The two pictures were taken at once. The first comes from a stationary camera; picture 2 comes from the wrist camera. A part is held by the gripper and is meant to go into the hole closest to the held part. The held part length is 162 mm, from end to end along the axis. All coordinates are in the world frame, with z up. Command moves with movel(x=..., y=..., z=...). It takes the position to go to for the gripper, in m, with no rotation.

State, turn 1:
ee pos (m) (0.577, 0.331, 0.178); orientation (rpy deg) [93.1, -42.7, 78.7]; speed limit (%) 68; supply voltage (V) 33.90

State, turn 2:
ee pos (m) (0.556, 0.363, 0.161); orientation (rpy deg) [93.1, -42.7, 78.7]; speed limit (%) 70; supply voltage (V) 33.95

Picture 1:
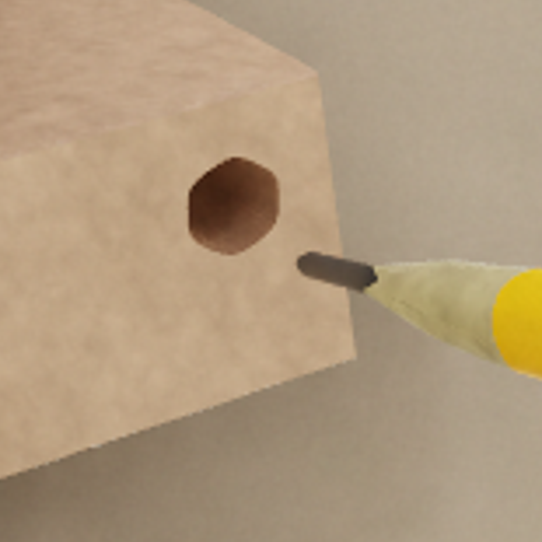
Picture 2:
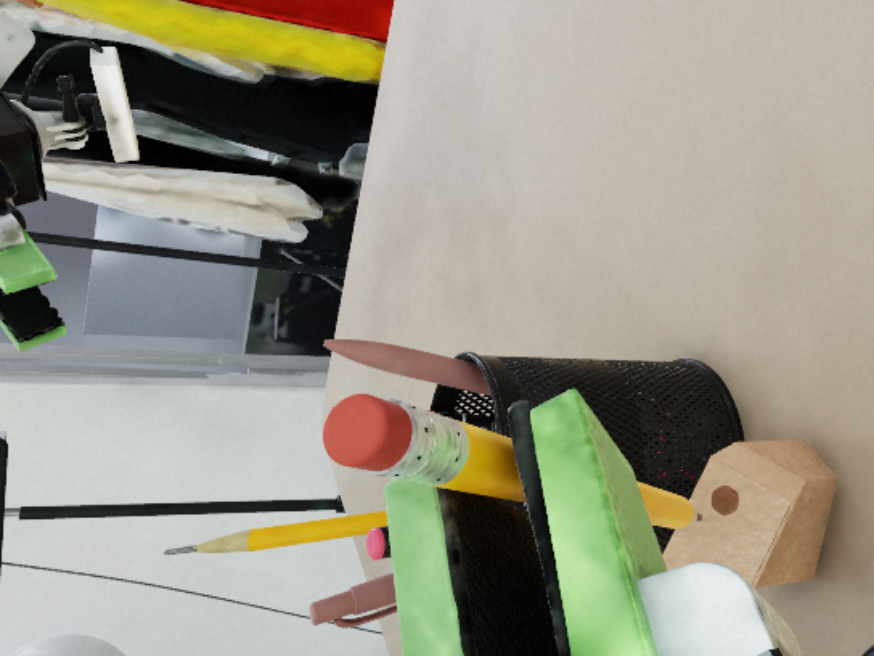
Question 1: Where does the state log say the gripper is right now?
(0.556, 0.363, 0.161)

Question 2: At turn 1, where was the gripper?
(0.577, 0.331, 0.178)
